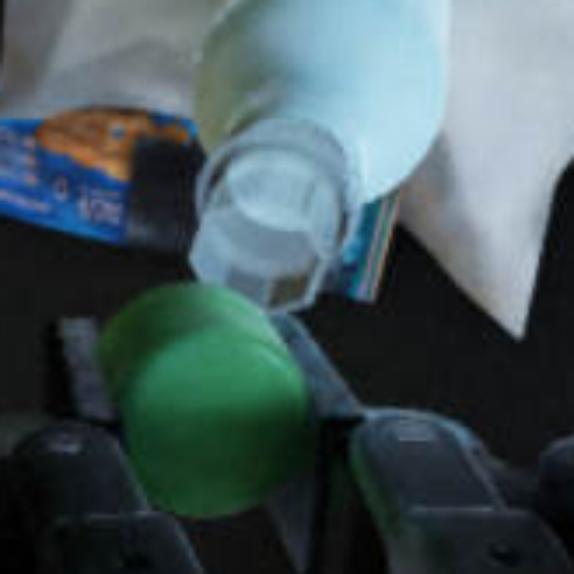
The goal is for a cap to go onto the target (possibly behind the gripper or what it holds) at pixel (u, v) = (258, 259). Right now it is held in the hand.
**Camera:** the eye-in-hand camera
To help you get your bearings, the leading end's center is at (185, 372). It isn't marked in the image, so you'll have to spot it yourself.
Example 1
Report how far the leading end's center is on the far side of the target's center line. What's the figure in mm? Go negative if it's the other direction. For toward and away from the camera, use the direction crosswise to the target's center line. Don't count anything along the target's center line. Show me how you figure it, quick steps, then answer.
Leading end at (185, 372), target at (258, 259)
Gap along the axis ≈ 25.3 mm
Pushed straight on, it lands at (219, 281)
Its miss has a component of 33.3 px farther from the camera
Scale that way ≈ 5.8 px/mm
Offset = 33.3 / 5.8 = 5.7 mm
Answer: 5.7
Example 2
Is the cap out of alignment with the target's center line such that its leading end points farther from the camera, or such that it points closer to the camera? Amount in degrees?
Farther, 17°
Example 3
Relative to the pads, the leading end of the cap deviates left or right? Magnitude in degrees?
0°
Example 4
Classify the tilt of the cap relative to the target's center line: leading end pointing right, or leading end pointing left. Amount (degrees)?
Left, 18°
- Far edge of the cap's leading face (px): (163, 458)
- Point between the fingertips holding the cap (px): (166, 380)
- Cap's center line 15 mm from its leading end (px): (207, 420)
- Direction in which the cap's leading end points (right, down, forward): [-0.02, -0.32, 0.95]
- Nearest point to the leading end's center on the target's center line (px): (227, 349)
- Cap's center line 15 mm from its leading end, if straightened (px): (159, 438)
